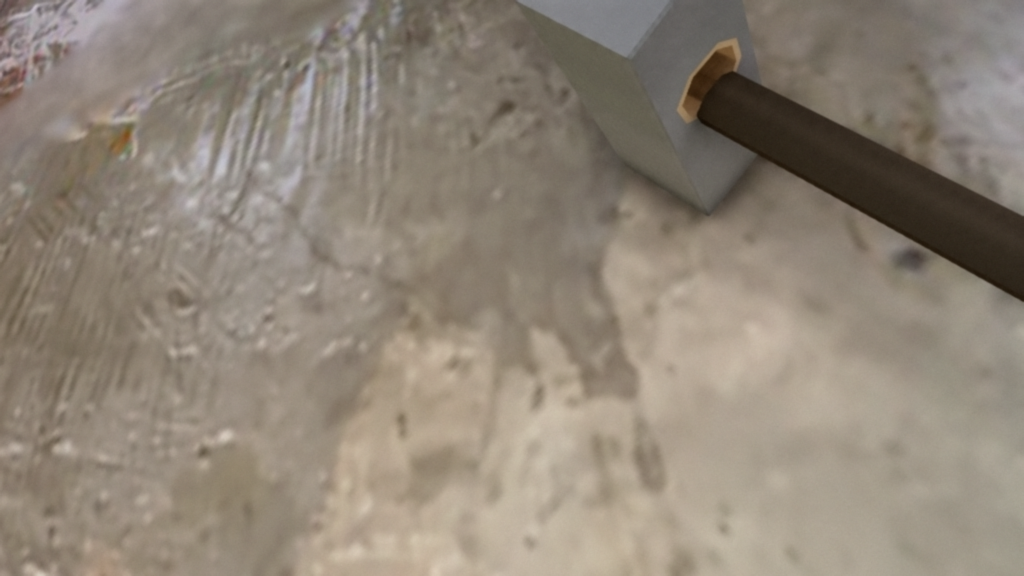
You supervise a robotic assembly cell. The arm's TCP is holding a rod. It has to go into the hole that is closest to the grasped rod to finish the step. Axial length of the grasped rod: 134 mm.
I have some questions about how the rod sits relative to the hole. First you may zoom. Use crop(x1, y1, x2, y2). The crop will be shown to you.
crop(660, 0, 920, 260)
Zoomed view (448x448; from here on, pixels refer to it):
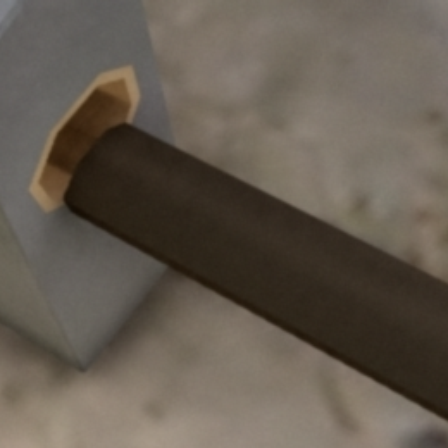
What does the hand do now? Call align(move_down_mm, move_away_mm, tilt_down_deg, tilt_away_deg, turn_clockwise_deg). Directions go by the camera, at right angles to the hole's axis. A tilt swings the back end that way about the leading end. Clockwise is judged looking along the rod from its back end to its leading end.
align(-1.9, -4.6, -1, -2, 0)
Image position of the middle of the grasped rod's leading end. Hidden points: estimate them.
(96,169)
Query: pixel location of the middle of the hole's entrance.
(86,143)
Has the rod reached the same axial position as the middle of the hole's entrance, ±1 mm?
yes
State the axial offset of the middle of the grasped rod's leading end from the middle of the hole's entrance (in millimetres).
0 mm
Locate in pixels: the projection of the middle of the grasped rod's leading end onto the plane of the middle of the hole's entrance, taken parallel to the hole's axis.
(93,167)
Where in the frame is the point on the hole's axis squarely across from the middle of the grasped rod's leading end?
(89,144)
